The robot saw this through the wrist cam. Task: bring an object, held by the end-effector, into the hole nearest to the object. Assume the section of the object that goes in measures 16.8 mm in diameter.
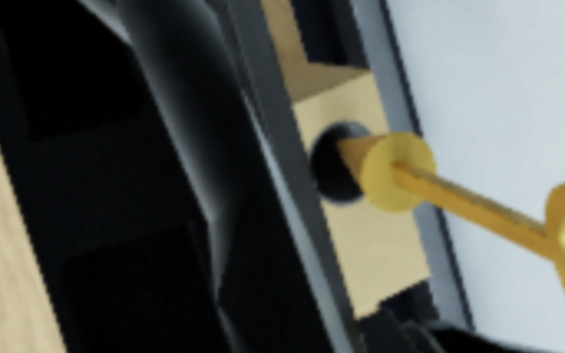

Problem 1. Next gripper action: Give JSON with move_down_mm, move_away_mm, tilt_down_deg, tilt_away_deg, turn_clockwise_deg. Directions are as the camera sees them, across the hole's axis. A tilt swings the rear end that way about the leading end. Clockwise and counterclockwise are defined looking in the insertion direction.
{"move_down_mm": 3.9, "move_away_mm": 3.4, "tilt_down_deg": -5, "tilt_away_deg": 8, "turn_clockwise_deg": 0}
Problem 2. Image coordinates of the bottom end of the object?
(339, 145)
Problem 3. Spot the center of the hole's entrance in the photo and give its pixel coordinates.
(344, 163)
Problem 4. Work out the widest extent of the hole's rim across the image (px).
78
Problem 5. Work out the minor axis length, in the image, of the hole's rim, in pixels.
67
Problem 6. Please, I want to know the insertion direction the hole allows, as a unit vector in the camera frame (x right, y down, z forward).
[-0.49, 0.00, 0.87]
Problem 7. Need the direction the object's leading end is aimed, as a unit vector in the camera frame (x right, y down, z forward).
[-0.35, -0.05, 0.93]
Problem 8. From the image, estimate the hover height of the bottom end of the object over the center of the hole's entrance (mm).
2
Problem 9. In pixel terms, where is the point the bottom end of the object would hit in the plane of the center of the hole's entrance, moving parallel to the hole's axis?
(334, 144)
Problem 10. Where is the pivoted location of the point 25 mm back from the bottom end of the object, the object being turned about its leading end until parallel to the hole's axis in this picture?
(398, 157)
